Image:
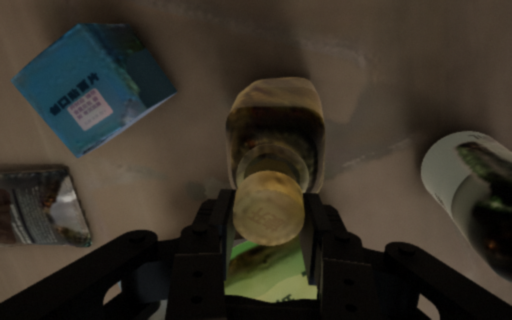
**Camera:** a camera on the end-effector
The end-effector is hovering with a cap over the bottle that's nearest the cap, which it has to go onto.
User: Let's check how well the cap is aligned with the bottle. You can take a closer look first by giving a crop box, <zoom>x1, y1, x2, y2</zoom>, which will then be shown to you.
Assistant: <zoom>220, 130, 320, 230</zoom>
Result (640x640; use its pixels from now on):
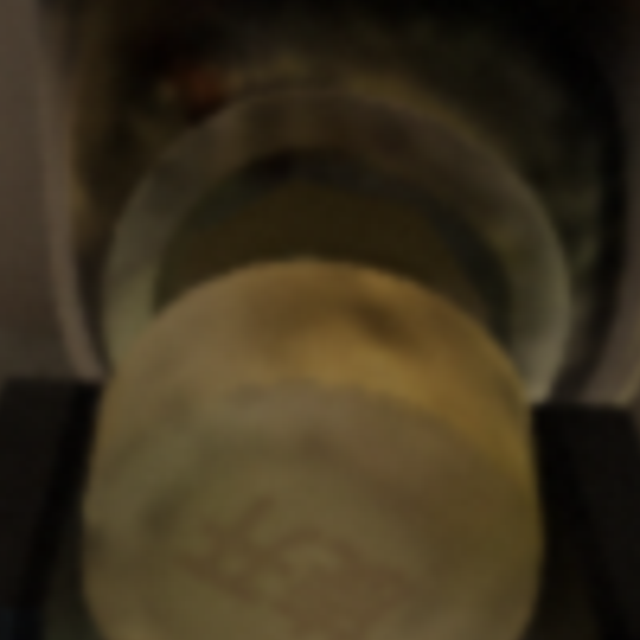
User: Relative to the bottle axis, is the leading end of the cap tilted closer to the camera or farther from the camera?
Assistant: Closer
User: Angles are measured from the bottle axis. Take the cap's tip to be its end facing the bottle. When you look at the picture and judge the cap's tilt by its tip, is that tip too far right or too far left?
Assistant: The tip is too far left.
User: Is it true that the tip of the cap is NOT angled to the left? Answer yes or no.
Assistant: no
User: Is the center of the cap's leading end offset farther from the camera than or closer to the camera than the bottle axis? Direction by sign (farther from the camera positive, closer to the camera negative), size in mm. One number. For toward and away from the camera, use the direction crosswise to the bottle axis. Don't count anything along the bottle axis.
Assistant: 0.3
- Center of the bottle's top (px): (316, 393)
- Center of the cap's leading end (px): (313, 440)
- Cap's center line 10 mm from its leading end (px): (317, 527)
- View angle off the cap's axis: 34°
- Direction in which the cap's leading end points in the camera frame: [0.01, -0.47, 0.88]
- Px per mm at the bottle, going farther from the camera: 12.6
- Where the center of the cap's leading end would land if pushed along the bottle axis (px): (319, 398)
